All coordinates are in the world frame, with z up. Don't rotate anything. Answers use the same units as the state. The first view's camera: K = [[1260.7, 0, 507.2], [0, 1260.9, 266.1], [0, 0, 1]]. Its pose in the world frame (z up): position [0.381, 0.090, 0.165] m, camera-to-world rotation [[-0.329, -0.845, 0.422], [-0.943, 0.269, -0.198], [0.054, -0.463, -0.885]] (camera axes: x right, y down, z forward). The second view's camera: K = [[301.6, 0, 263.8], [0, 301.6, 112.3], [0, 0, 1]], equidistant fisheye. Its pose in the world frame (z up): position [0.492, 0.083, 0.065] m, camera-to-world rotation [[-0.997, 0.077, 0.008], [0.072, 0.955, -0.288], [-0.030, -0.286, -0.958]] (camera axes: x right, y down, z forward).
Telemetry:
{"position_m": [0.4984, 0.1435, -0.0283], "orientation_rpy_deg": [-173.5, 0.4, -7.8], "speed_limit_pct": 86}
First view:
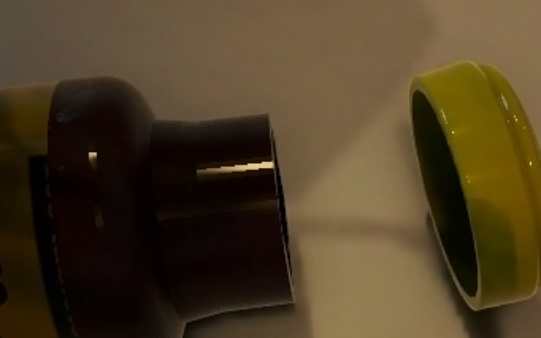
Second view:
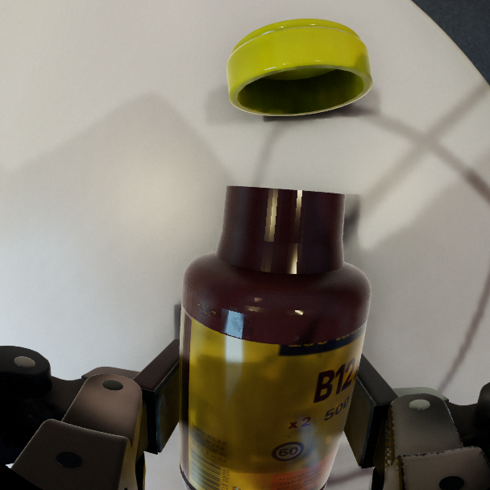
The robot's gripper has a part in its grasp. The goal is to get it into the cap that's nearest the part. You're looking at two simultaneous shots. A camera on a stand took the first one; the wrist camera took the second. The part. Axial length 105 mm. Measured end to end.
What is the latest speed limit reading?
86%

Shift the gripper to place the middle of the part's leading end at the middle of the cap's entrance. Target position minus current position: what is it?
[-0.0066, -0.0256, 0.0019]
